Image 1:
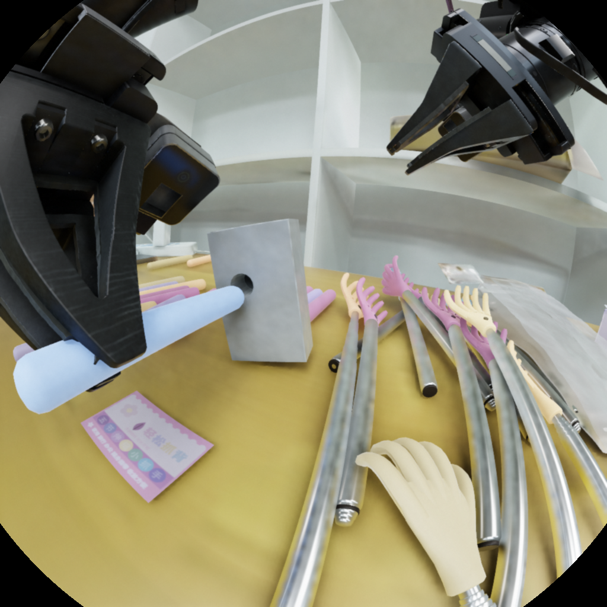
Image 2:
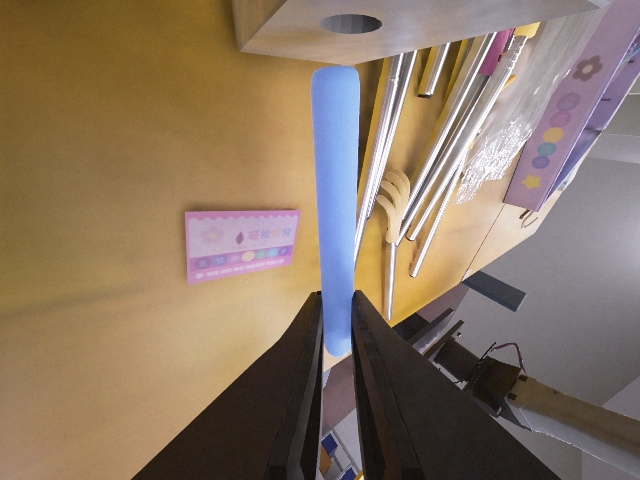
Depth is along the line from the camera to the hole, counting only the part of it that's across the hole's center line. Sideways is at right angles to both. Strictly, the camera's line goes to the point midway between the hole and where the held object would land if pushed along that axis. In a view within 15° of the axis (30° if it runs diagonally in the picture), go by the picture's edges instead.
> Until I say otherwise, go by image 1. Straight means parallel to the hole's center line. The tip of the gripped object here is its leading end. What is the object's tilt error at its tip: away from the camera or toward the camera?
The tip is off by 4° away from the camera.
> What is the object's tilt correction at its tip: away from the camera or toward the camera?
The tip needs 4° toward the camera.
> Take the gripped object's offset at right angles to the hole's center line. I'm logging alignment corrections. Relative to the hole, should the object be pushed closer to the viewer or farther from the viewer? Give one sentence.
It should be pushed closer to the viewer.
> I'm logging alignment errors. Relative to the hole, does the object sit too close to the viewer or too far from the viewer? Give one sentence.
It sits too far from the viewer.
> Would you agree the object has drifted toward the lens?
No
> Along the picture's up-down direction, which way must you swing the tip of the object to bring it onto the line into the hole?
Upward
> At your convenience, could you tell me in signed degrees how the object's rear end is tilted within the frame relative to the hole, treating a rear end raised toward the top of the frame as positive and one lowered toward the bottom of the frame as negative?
+5°
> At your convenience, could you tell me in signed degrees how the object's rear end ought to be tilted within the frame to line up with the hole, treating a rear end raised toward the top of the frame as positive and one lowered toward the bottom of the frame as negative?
-5°
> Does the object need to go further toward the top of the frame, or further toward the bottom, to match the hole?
Further toward the top
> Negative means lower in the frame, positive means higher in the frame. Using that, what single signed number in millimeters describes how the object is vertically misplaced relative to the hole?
-3.3 mm
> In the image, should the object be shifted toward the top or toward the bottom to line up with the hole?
Toward the top
